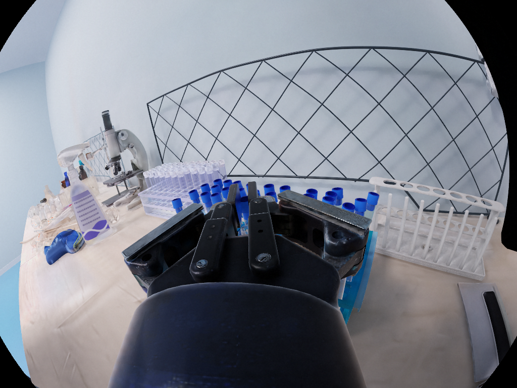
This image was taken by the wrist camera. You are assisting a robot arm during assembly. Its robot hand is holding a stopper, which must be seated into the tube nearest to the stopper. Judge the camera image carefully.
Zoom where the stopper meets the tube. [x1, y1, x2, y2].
[210, 170, 310, 270]
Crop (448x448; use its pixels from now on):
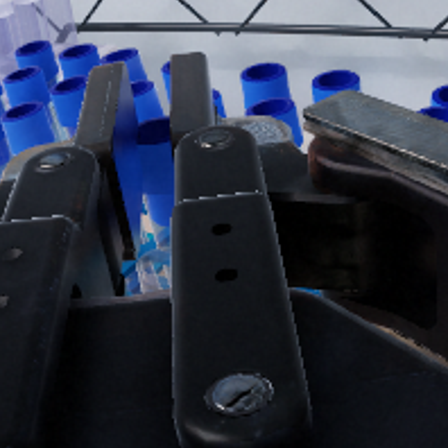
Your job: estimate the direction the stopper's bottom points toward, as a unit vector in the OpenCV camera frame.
[0.15, 0.92, 0.37]
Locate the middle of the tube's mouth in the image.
(164, 261)
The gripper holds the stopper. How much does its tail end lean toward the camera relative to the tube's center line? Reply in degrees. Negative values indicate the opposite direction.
-2
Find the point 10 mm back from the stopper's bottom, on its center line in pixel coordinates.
(166, 171)
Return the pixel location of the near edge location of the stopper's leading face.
(178, 227)
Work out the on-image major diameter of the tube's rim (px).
47
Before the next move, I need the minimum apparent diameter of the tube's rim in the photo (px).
25
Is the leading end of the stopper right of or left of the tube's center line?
right
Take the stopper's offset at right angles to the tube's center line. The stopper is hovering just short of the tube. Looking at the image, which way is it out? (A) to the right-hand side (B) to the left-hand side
A
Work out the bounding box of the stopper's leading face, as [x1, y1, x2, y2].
[151, 203, 200, 228]
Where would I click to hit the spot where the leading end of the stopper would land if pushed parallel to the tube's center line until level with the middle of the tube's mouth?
(185, 268)
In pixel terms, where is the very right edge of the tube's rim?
(187, 257)
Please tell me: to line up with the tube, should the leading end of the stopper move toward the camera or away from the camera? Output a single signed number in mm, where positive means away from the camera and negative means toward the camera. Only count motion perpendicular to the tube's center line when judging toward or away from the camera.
4.2
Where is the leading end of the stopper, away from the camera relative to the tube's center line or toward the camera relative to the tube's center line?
toward
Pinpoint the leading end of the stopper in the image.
(175, 215)
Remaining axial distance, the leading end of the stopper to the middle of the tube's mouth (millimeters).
12.6 mm
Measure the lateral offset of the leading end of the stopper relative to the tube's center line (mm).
5.8
